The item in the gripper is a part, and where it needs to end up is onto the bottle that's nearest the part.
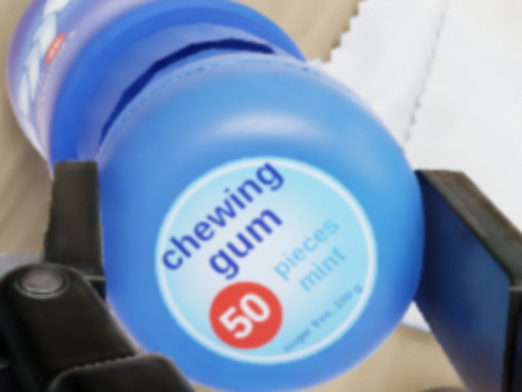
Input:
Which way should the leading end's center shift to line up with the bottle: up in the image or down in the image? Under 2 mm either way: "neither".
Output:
Up
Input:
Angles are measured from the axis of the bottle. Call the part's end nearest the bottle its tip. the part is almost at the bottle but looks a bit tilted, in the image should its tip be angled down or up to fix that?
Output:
its tip should be angled down.
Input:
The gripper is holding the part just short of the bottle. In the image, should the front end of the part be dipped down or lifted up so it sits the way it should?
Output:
down
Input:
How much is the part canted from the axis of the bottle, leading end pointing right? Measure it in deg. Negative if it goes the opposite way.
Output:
12.2
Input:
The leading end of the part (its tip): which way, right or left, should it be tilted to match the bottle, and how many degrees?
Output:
Left, 12.2°
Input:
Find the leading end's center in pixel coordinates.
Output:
(245, 205)
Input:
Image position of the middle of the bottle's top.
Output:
(225, 167)
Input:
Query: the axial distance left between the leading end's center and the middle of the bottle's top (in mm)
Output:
6.6 mm
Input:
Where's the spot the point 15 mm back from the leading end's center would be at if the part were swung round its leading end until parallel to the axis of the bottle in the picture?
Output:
(278, 237)
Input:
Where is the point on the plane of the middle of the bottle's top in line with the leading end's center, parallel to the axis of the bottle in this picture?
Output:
(232, 192)
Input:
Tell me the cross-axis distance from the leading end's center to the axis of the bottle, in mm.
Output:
4.9 mm
